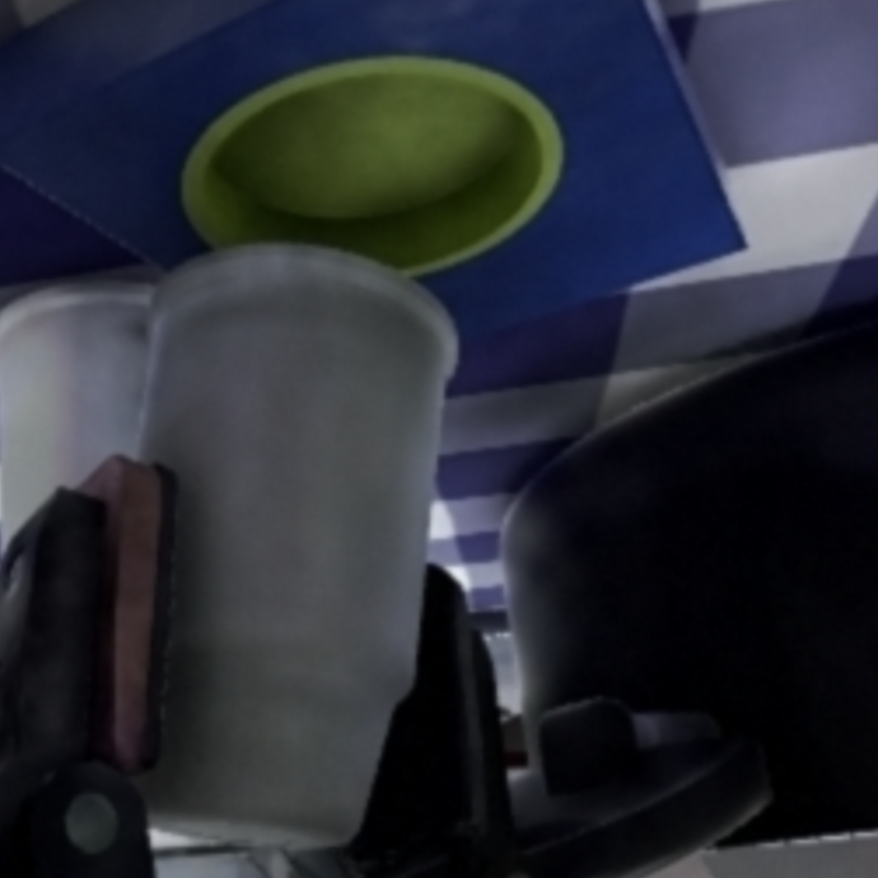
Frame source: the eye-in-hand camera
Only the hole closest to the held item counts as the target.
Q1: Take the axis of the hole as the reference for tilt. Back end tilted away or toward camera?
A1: toward

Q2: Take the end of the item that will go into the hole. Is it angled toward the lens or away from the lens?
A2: Away from the lens

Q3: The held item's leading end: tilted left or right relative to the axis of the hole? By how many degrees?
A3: Right, 11°

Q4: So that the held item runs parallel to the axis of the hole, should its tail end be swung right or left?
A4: Right

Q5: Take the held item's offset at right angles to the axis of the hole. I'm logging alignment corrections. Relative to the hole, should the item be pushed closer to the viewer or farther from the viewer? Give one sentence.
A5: It should be pushed closer to the viewer.
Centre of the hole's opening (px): (373, 188)
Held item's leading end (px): (303, 336)
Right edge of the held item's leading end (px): (458, 343)
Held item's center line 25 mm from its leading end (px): (283, 489)
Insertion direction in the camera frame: [-0.11, -0.92, 0.38]
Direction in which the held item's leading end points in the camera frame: [0.09, -0.88, 0.46]
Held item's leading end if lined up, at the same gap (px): (384, 276)
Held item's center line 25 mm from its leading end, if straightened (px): (318, 495)
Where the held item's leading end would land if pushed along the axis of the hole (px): (295, 253)
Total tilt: 12°
